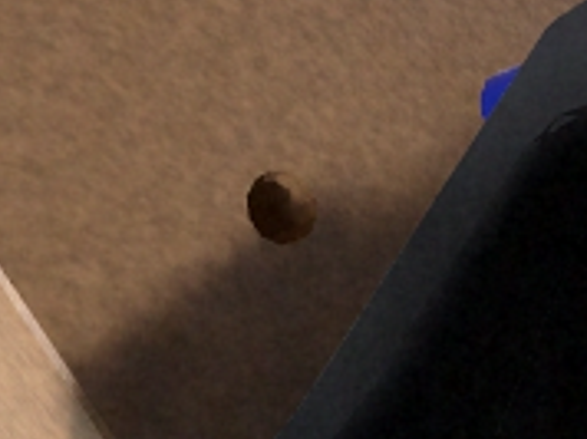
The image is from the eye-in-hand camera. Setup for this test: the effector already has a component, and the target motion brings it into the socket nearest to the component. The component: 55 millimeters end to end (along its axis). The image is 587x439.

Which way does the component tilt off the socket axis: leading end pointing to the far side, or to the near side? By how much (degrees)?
6.2° to the far side
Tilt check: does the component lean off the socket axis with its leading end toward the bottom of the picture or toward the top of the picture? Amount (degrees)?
5.1° up
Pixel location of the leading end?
(509, 106)
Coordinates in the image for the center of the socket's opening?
(282, 207)
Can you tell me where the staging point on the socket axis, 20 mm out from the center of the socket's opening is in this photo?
(396, 154)
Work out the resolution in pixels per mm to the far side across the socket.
8.5
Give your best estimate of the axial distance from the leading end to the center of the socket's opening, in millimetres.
33.3
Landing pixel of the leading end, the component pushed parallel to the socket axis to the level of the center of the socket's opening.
(299, 203)
